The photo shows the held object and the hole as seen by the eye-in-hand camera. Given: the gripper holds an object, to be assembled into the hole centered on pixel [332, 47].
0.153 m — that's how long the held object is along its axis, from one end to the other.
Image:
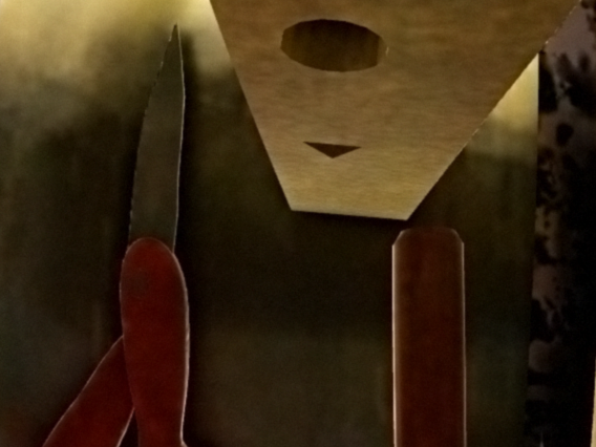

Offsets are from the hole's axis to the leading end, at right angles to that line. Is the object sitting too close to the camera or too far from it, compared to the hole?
Too far
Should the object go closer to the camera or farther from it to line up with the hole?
Closer
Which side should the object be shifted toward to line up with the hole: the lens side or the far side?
the lens side
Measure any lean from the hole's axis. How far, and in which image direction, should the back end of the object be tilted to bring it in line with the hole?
4° to the left
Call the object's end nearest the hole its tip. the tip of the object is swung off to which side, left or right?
left
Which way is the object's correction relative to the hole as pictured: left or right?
Left
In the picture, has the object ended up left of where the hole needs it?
No
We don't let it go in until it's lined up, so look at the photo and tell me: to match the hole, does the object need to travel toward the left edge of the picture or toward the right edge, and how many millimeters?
Toward the left edge, 13 mm
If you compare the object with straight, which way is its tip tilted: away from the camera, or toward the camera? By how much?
Away from the camera, 2 degrees
